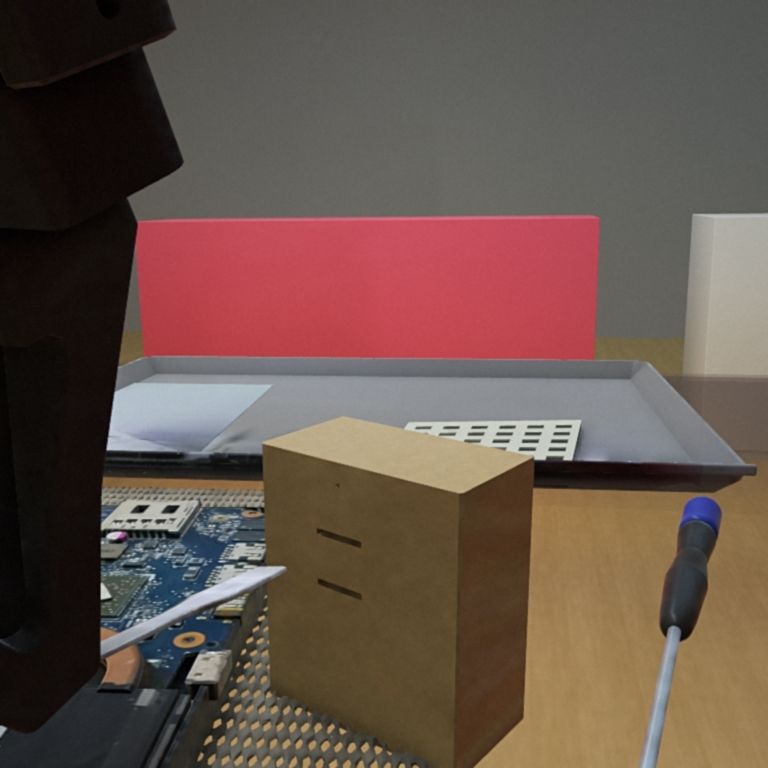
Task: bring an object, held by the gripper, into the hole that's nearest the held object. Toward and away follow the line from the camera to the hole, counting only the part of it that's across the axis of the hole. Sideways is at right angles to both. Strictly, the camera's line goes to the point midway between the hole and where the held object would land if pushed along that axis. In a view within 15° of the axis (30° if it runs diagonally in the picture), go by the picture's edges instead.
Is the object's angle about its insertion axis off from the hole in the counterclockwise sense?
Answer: Yes.

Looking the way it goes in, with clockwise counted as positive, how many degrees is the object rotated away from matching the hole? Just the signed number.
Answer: -18

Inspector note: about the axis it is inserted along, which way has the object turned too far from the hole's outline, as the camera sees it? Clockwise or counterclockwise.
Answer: counterclockwise

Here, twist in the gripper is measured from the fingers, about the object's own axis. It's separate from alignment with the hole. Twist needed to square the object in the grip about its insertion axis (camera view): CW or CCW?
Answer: CW

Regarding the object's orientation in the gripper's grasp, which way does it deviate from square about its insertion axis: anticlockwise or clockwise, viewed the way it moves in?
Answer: Anticlockwise
